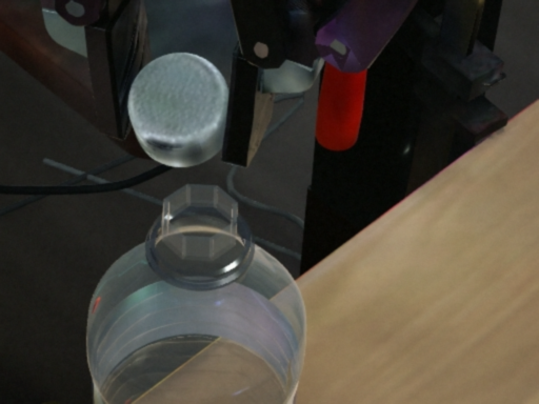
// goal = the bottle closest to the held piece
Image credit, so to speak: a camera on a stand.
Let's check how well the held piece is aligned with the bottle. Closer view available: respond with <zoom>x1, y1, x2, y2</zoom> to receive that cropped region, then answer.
<zoom>40, 30, 340, 330</zoom>
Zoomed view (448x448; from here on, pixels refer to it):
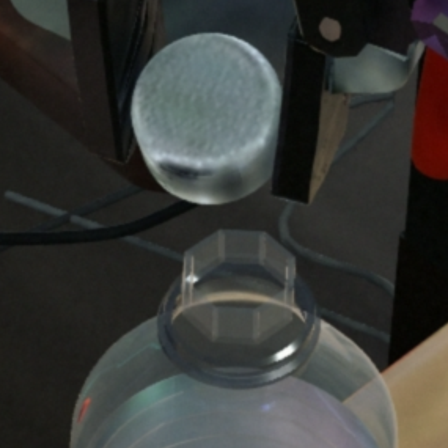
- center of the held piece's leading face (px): (214, 131)
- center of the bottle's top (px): (238, 271)
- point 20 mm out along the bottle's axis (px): (239, 195)
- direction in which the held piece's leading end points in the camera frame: [0.08, 0.34, 0.94]
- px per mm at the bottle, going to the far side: 4.2
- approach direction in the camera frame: [-0.04, 0.66, 0.75]
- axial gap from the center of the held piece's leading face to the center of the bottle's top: 31.5 mm
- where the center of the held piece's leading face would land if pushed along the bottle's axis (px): (214, 254)

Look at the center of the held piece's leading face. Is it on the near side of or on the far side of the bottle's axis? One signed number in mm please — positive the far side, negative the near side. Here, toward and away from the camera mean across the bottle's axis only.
4.0

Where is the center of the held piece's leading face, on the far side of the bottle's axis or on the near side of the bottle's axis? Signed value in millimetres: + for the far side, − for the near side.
4.0

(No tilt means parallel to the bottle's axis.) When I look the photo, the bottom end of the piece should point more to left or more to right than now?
left

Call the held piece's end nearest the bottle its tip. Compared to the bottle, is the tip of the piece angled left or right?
Right.

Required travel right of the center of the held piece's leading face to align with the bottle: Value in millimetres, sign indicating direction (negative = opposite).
4.4

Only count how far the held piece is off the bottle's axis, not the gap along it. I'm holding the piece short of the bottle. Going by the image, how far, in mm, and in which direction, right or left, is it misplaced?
4.4 mm, left

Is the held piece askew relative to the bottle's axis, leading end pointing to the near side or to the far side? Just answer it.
far side
